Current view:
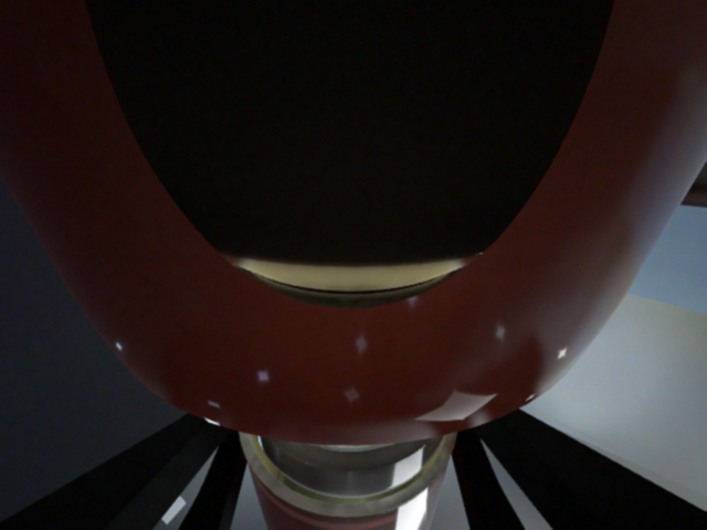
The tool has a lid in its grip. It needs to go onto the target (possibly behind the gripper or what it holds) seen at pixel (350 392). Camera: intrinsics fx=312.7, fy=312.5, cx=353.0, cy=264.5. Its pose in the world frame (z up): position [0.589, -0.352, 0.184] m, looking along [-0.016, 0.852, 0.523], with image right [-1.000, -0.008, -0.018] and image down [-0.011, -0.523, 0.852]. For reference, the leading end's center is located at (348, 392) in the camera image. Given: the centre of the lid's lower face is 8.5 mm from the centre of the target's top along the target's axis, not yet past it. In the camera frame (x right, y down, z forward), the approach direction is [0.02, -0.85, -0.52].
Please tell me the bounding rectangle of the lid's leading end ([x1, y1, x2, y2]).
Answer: [238, 325, 457, 515]

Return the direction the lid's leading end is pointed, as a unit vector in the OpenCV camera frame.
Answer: [0.01, -0.89, -0.46]

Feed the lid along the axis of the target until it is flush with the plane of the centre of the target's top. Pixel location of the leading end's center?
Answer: (349, 373)

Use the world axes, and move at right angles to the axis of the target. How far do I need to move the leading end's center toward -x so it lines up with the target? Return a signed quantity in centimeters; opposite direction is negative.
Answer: 0.0

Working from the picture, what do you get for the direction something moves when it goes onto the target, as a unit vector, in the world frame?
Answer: [0.00, 0.00, -1.00]

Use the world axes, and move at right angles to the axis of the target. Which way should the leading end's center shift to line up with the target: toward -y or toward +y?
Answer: -y

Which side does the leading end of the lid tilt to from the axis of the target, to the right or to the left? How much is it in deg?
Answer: Left, 1°

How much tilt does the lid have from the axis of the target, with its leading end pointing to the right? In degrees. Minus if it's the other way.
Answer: -1

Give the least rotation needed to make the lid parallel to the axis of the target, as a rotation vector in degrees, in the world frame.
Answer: [-4, 1, 0]

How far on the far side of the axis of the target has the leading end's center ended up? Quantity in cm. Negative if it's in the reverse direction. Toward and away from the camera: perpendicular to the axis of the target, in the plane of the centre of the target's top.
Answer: 0.6

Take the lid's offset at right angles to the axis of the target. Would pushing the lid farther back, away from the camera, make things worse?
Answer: Yes

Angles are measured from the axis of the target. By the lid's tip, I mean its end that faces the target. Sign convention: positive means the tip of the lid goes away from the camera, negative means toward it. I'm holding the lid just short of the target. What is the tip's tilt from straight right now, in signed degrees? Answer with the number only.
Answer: 4

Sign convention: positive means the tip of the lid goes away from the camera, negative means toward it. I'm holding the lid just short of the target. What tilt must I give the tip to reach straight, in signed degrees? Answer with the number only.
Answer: -4
